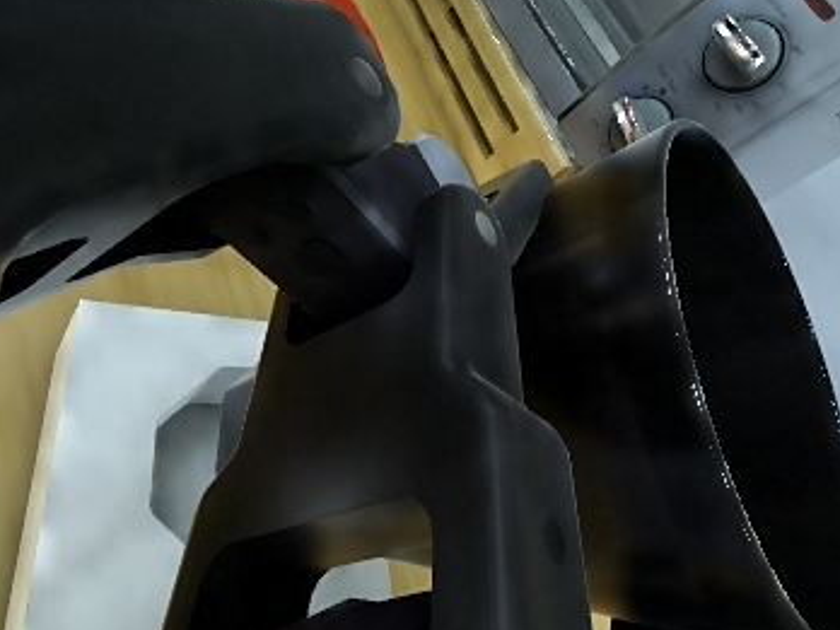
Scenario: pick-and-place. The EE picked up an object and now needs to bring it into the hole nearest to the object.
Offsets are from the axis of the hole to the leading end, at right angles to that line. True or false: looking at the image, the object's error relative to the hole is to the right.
True

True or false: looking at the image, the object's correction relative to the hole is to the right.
False

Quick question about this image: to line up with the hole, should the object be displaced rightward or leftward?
It should be displaced leftward.

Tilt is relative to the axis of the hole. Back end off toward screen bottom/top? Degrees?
Toward screen bottom, 10°

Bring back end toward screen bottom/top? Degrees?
Toward screen top, 10°

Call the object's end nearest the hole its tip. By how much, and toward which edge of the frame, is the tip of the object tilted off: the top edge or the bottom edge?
10° toward the top edge

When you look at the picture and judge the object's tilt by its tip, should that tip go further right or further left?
The tip should go further right.

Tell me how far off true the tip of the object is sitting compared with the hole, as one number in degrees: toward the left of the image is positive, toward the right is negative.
10°

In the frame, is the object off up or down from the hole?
up
